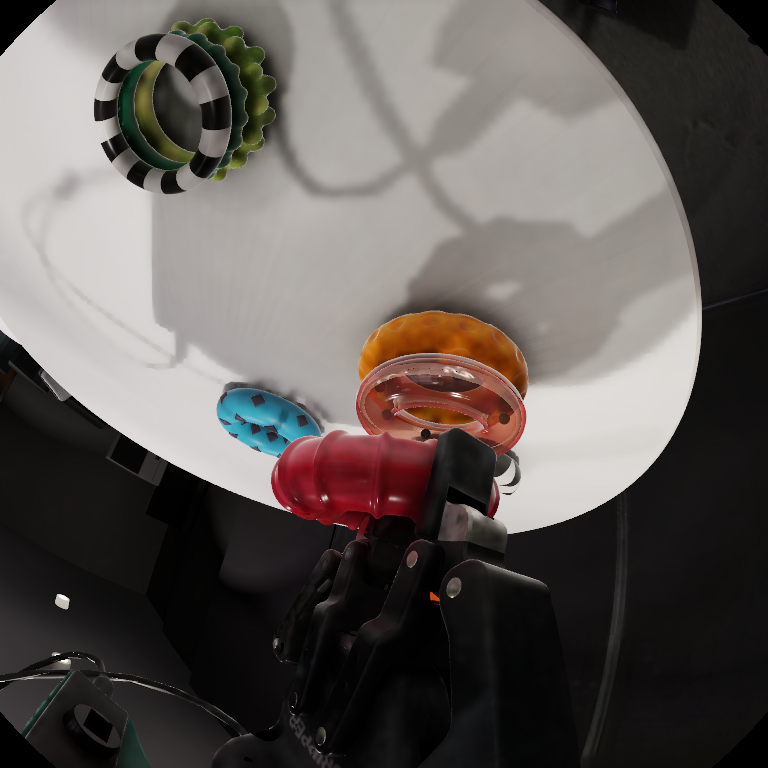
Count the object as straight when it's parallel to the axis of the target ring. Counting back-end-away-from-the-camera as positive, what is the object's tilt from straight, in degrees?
4 degrees

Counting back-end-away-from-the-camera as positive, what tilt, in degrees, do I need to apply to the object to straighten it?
-4 degrees

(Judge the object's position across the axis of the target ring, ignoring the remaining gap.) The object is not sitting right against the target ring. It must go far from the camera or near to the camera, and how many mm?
Far from the camera, by 3 mm.

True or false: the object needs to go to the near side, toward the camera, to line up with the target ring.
False

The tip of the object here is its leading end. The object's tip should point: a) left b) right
b

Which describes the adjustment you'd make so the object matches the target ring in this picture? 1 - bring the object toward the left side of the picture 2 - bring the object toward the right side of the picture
2

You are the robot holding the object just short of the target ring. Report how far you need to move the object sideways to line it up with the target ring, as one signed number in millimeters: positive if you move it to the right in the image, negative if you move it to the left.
+19 mm

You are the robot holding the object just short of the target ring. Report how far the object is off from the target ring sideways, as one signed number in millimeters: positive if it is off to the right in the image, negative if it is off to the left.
-19 mm
